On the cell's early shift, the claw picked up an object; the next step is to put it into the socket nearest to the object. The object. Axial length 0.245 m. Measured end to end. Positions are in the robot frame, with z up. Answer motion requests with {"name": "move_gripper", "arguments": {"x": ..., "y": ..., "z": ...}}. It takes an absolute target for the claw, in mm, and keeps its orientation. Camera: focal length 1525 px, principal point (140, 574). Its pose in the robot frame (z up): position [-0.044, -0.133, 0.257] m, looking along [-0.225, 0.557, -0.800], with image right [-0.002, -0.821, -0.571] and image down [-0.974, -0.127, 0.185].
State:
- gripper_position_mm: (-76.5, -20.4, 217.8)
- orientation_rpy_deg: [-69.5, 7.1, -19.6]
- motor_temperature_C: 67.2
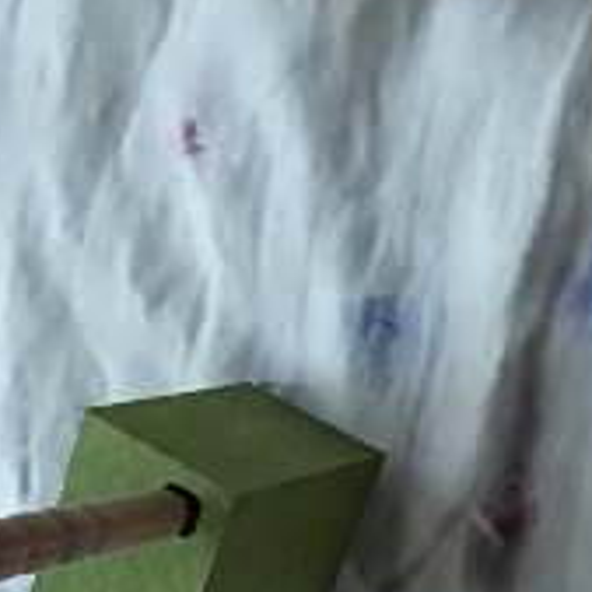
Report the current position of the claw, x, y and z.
(-76.5, -20.4, 217.8)

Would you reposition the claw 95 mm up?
{"name": "move_gripper", "arguments": {"x": -76.5, "y": -20.4, "z": 312.8}}
